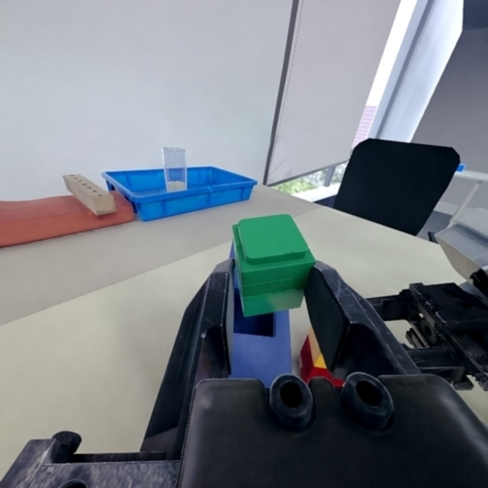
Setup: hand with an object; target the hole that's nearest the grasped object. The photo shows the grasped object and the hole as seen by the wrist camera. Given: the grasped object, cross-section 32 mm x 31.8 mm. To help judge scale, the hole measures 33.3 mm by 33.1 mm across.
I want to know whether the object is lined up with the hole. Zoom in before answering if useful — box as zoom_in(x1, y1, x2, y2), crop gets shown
zoom_in(170, 190, 350, 370)
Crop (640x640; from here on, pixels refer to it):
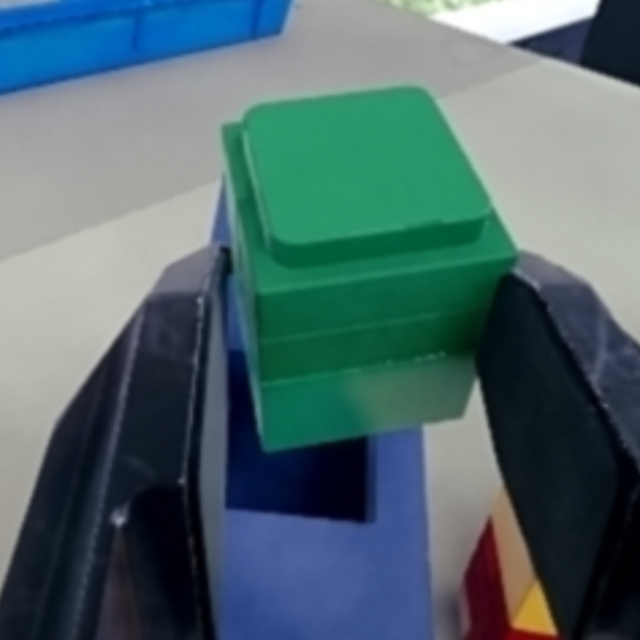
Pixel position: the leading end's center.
(340, 348)
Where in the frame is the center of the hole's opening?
(292, 428)
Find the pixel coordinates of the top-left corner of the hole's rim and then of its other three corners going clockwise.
(222, 348), (377, 360), (376, 524), (196, 505)
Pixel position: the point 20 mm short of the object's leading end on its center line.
(347, 272)
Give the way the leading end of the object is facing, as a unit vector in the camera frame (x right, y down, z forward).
[0.02, 0.72, 0.69]
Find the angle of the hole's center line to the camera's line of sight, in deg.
24°
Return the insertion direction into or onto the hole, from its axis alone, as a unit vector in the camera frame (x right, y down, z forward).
[0.03, 0.67, 0.74]
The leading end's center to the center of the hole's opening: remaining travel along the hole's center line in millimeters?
31 mm
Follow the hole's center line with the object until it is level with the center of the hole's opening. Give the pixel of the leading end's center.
(333, 426)
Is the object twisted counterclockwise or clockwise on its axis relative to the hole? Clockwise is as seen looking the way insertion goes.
counterclockwise
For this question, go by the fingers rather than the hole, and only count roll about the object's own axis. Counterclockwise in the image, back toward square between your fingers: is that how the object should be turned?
No
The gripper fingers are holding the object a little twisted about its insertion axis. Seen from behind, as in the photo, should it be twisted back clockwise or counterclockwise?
Clockwise
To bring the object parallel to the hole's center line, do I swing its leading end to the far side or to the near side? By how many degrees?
far side, 4°
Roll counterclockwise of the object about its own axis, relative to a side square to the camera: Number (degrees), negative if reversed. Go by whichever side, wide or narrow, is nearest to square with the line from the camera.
18
